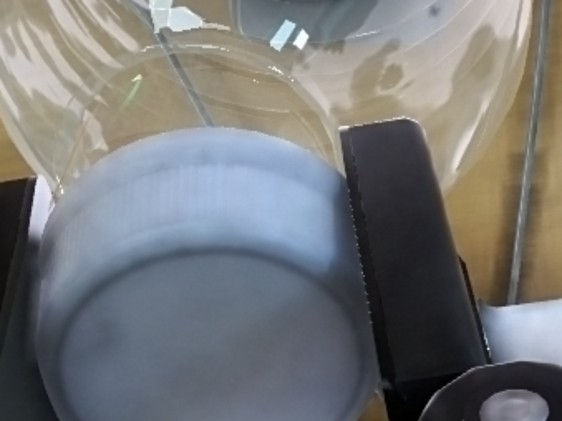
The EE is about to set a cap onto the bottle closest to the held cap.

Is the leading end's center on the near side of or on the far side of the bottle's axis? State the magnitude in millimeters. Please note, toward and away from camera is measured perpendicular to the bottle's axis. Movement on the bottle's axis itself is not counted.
near side, 0.9 mm
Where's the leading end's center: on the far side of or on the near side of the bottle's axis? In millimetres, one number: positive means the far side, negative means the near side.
-0.9
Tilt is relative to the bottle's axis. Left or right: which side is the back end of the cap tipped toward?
Right
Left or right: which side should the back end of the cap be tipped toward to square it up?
Left
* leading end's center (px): (211, 267)
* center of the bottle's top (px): (201, 184)
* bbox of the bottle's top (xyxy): [51, 50, 352, 302]
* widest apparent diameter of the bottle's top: 307 px
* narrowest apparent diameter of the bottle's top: 247 px
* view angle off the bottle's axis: 35.6°
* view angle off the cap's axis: 39.1°
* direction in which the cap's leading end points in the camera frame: [-0.06, -0.57, 0.82]
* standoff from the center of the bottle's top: 12.4 mm
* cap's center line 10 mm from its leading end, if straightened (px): (192, 346)
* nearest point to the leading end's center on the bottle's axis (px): (178, 268)
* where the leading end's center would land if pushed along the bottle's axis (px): (231, 183)
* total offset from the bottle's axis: 2.7 mm
